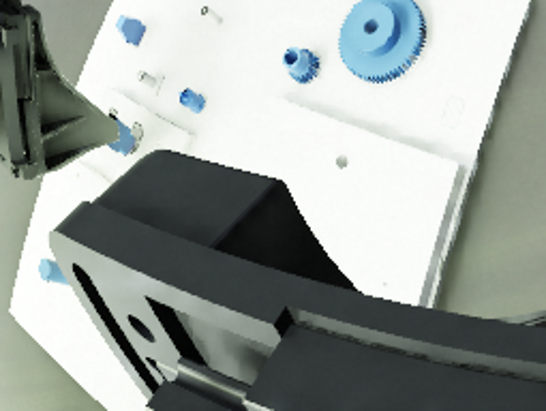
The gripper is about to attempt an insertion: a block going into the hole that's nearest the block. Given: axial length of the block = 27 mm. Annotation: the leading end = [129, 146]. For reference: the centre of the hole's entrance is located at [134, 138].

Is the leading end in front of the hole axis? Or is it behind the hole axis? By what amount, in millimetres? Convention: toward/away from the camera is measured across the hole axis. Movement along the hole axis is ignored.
Can't tell exactly from this view: probably between 12.0 mm in front and 1.0 mm in front. I'd look again from closer, or from another side.
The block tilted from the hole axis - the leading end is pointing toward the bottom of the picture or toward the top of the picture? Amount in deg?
Can't tell exactly from this view: probably between 7 degrees up and 24 degrees down. I'd look again from closer, or from another side.
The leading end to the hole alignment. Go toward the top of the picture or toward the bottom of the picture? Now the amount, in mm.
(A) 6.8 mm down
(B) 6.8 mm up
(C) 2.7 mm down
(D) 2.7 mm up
B
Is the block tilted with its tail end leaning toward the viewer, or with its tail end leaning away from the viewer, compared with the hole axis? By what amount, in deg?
Unclear from this view: probably between 10 degrees toward and 21 degrees away. I'd look again from closer, or from another side.
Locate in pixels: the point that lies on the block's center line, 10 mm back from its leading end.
[121, 139]
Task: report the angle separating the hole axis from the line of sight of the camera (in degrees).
50
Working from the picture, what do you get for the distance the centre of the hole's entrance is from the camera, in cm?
57.4 cm
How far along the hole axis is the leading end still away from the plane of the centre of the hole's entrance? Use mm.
6.7 mm
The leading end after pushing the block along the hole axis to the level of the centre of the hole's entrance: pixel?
[135, 149]
